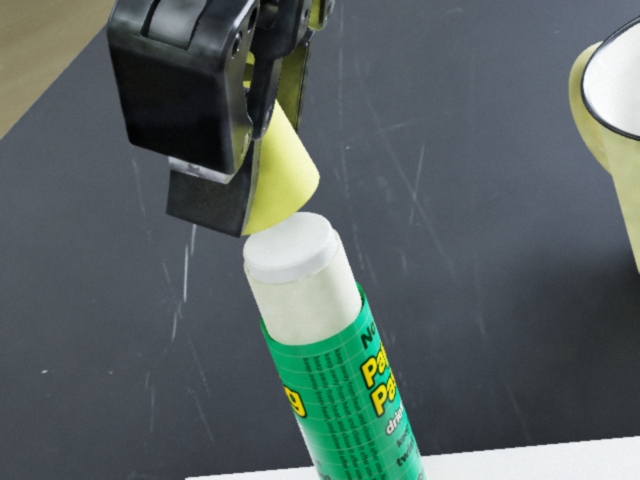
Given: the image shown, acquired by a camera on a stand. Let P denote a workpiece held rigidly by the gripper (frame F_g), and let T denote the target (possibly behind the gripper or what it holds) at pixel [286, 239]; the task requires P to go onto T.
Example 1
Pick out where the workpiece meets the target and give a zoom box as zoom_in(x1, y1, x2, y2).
zoom_in(170, 110, 380, 320)
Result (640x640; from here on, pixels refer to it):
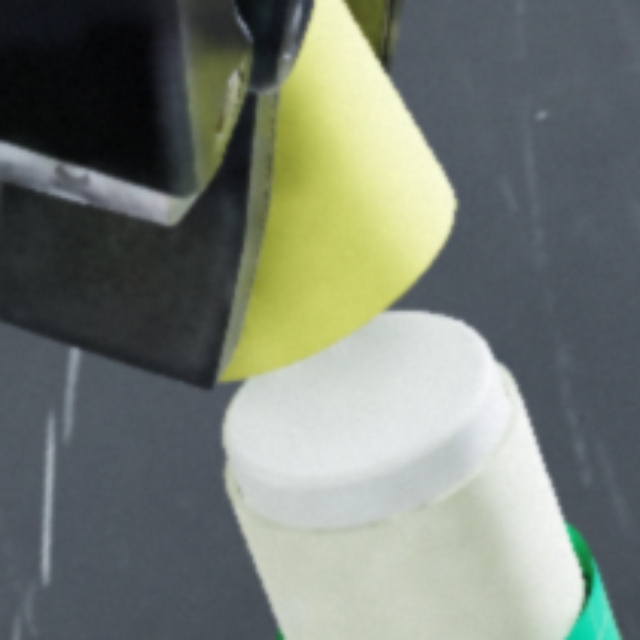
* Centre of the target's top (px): (355, 393)
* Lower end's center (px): (301, 271)
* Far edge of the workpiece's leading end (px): (277, 198)
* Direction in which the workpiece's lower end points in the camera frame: [0.44, 0.76, 0.48]
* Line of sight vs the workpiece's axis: 63 degrees
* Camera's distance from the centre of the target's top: 52.1 cm
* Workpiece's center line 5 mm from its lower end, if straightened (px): (285, 226)
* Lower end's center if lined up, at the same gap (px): (331, 329)
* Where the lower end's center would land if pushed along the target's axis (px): (325, 334)
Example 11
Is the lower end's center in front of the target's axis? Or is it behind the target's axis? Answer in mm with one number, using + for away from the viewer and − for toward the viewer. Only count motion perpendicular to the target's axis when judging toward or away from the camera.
10.6
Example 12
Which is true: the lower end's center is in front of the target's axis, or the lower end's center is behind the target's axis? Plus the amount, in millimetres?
10.6 mm behind
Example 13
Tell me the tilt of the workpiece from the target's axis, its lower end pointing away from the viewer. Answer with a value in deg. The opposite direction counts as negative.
-4
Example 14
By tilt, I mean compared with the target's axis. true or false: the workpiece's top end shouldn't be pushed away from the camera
true
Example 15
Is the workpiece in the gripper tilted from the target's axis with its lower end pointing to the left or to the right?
Right
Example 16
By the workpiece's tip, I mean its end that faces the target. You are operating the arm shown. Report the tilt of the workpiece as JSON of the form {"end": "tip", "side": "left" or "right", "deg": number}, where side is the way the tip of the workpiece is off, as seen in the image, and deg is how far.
{"end": "tip", "side": "right", "deg": 9}
